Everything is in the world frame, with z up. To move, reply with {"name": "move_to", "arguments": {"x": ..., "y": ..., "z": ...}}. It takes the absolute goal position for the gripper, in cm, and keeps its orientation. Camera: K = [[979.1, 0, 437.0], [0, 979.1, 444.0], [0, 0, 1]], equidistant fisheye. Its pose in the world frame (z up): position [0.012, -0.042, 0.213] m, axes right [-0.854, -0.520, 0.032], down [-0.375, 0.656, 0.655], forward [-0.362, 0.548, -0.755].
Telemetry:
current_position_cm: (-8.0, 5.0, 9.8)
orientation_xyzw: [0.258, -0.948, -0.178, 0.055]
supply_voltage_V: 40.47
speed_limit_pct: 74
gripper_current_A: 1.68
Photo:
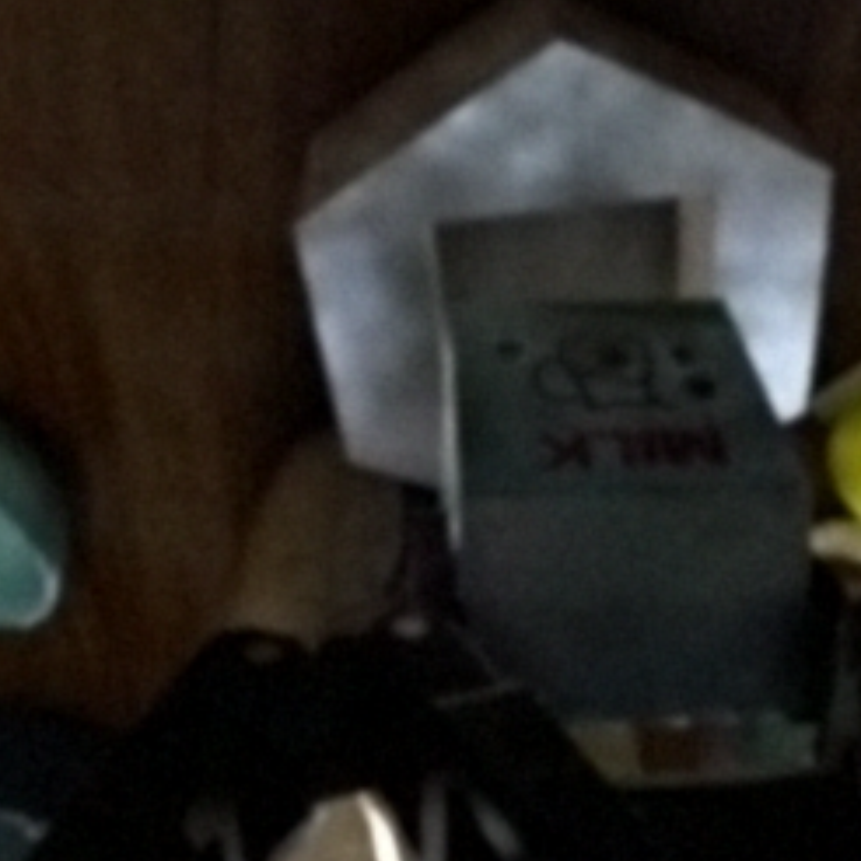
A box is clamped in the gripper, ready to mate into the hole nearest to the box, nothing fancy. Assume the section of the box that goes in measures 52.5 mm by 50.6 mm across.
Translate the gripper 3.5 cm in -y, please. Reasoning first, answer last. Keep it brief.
Now at (-8.0, 5.0, 9.8)
Move by (0.0, -3.5, 0.0)
x: -8.0 + 0.0 = -8.0
y: 5.0 - 3.5 = 1.5
z: 9.8 + 0.0 = 9.8
Answer: {"name": "move_to", "arguments": {"x": -8.0, "y": 1.5, "z": 9.8}}
